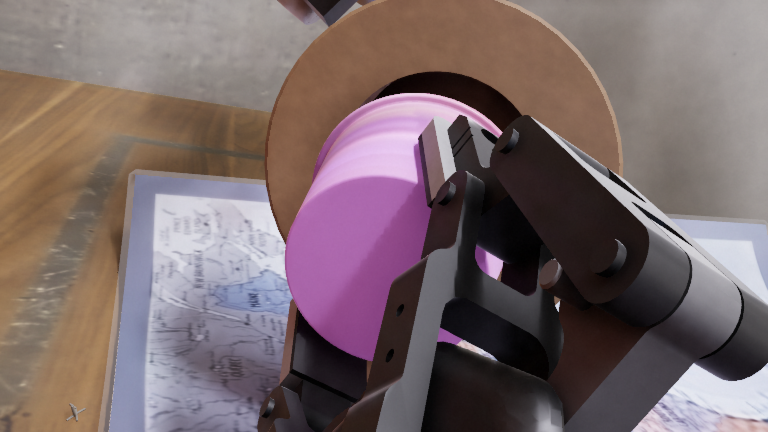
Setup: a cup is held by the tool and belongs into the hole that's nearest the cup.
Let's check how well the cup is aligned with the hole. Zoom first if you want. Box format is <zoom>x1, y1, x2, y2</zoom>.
<zoom>220, 0, 650, 430</zoom>
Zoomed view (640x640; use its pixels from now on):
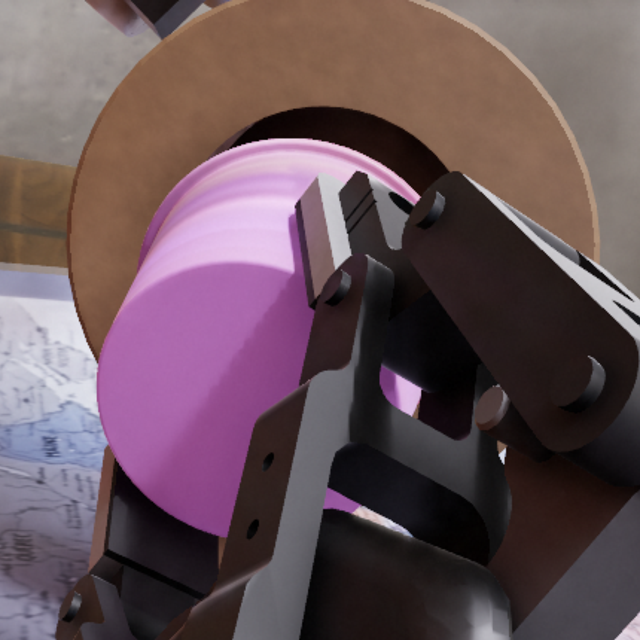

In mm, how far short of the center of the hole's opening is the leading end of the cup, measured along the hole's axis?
Can't tell exactly when looking along the axis: roughly 8 to 35 mm. A side view would help.
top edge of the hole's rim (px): x=324, y=106

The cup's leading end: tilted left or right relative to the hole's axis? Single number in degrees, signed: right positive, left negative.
1
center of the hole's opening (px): x=321, y=261
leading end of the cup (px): x=295, y=297
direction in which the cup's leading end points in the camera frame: [0.20, -0.36, 0.91]
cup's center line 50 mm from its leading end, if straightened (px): x=255, y=368

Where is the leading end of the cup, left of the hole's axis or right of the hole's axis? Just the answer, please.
left

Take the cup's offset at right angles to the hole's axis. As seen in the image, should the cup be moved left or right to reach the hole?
Right

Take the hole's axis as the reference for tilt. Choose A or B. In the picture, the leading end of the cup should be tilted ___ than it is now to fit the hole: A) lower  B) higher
A

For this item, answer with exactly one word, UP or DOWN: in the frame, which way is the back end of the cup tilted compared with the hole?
DOWN
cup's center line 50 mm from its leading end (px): x=249, y=398

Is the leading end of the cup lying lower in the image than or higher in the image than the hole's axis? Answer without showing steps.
lower

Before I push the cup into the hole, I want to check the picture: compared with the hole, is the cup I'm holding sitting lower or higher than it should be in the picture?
lower
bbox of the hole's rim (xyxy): [172, 106, 476, 405]
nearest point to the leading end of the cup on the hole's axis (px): x=310, y=281
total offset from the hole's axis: 4.7 mm
